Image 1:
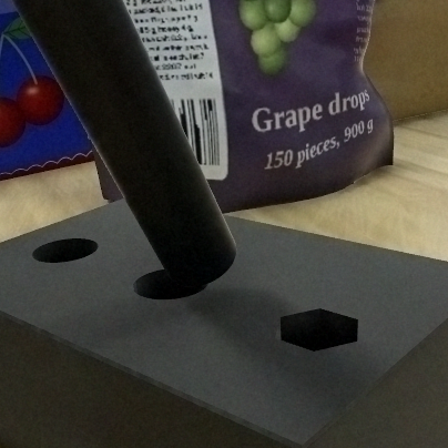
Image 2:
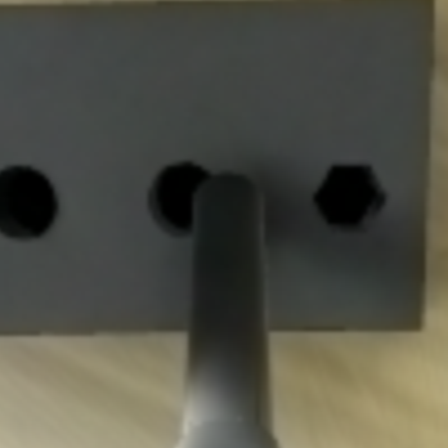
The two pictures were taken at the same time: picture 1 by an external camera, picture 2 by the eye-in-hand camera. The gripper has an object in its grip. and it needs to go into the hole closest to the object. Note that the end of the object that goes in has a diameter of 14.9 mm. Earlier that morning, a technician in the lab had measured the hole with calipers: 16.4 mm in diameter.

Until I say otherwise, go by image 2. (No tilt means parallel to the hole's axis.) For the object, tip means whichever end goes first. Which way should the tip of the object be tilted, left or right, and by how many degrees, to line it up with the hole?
Right, 2 degrees
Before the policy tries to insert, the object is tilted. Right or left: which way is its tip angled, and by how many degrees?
Left, 2 degrees
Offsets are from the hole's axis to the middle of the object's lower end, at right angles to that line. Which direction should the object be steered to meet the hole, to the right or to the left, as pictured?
It should be steered to the left.
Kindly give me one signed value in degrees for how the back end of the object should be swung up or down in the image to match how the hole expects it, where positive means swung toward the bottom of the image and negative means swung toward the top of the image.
-27°
